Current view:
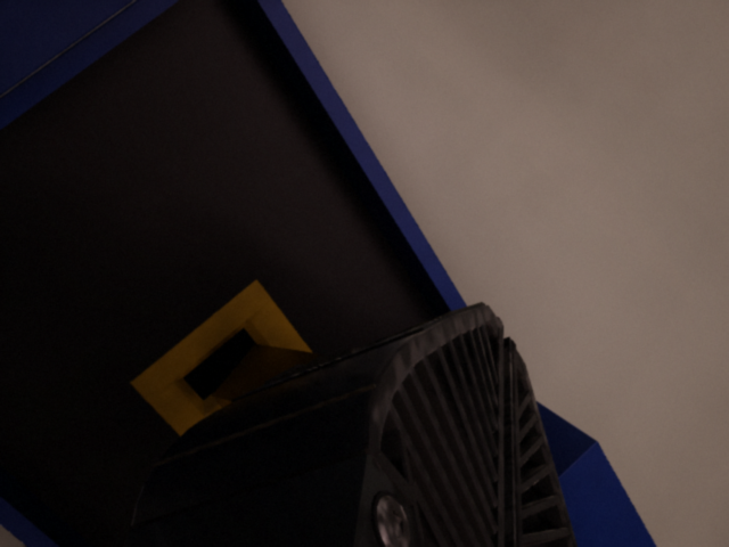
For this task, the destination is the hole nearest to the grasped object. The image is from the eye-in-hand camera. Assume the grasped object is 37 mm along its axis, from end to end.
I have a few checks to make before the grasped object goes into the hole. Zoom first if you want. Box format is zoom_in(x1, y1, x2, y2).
zoom_in(130, 290, 350, 510)
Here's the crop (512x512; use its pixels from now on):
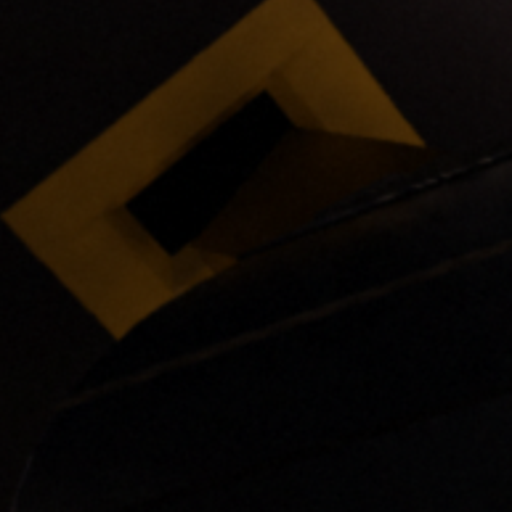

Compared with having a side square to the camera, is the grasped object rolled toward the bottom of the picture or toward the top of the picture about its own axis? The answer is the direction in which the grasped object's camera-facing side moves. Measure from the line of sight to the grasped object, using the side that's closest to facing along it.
up

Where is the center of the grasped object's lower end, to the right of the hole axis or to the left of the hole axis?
right

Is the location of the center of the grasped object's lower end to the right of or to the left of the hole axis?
right

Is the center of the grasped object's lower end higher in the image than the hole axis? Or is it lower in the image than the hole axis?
lower

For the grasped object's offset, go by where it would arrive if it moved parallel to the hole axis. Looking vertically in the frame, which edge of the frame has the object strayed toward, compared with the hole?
The bottom edge

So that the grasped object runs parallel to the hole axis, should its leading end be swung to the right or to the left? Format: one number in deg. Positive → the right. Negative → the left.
+16

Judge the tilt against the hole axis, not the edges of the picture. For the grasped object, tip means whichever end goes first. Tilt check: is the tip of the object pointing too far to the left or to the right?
left

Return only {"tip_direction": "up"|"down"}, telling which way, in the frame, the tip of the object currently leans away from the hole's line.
{"tip_direction": "down"}

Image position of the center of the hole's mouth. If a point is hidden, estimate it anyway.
[224, 180]

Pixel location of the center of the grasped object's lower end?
[260, 206]

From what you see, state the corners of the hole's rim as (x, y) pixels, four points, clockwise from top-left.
[109, 212], [274, 77], [333, 150], [173, 283]

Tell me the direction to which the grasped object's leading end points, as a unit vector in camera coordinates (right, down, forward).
[-0.66, -0.01, 0.75]

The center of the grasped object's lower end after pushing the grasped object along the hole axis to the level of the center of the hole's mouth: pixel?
[244, 187]
